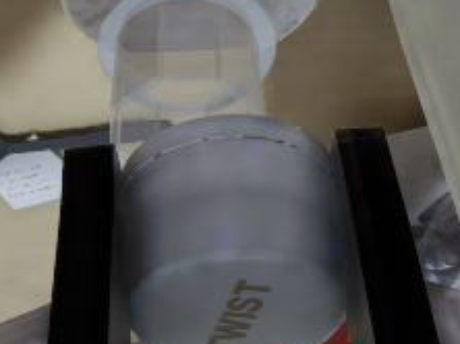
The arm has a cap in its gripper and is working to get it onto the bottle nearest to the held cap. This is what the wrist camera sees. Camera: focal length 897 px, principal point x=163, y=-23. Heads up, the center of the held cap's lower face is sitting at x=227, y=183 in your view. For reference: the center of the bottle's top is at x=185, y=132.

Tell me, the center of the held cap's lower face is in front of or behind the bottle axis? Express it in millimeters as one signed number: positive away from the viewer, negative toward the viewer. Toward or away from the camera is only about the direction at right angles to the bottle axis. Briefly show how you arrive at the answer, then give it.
Leading end at x=227, y=183, bottle at x=185, y=132
Gap along the axis ≈ 13.8 mm
Pushed straight on, it lands at x=224, y=115
Its miss has a component of 16.6 px toward the viewer
Scale that way ≈ 4.23 px/mm
Offset = 16.6 / 4.23 = 3.9 mm
=> -3.9

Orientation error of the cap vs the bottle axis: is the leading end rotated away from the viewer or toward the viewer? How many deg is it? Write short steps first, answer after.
Leading end at x=227, y=183
20 mm back along its center line: x=237, y=307
If it were straight, that would be at x=232, y=302
The difference has a component of 5.3 px away from the viewer
At about 4.29 px/mm, that's 5.3 / 4.29 = 1.2 mm
Its rear end leans asin(1.2 / 20) = 3° that way, so its leading end points toward the viewer
=> toward, 3°
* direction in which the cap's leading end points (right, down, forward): [-0.01, -0.66, 0.75]
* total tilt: 4°
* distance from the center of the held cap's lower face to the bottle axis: 7.5 mm
